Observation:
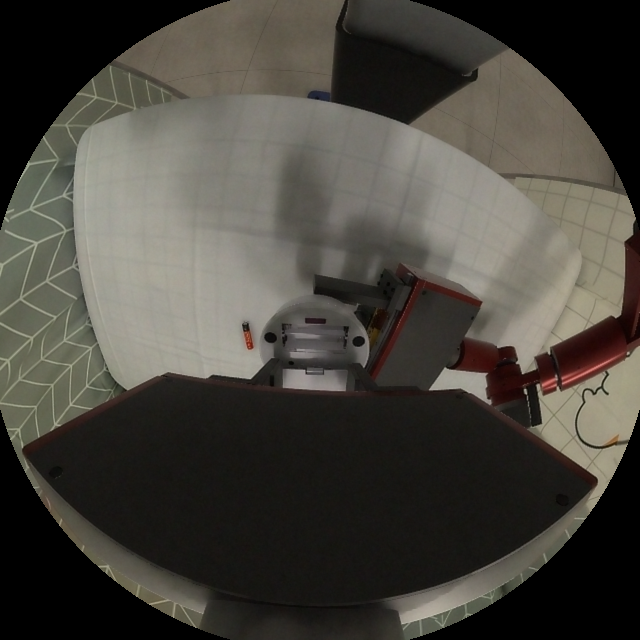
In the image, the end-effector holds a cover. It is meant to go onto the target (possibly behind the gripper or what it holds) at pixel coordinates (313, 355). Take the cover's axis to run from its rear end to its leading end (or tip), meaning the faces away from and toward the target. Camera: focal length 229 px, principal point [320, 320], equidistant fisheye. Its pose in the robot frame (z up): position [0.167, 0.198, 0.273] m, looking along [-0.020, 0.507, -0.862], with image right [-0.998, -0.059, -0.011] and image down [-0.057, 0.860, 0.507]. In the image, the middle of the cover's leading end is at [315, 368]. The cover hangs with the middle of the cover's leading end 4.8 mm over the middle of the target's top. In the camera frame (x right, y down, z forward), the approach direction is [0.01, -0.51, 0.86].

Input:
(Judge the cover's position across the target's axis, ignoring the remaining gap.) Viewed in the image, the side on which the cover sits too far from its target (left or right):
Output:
Right

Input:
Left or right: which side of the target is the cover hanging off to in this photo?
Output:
right

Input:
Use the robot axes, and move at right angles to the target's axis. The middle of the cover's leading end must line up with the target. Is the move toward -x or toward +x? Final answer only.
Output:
+x

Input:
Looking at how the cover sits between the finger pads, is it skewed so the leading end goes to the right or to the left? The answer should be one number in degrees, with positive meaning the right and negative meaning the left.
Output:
0

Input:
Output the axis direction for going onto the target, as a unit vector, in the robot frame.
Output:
[0.00, 0.00, -1.00]

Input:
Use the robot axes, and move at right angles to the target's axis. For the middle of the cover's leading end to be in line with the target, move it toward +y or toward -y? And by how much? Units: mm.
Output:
9.3 mm -y

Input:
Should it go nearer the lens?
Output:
Yes

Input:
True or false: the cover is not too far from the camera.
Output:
False

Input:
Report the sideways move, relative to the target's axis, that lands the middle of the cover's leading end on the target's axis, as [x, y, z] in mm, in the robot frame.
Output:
[1.6, -9.3, 0.0]

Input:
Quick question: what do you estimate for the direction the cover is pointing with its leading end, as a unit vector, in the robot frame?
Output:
[-0.02, 0.21, -0.98]

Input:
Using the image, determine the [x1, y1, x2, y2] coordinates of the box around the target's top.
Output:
[259, 305, 369, 392]

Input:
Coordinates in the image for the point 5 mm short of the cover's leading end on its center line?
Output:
[314, 372]

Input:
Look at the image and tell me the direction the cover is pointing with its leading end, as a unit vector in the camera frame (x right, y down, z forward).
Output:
[0.02, -0.31, 0.95]

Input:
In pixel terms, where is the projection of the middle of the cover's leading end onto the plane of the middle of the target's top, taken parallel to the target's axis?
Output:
[315, 364]
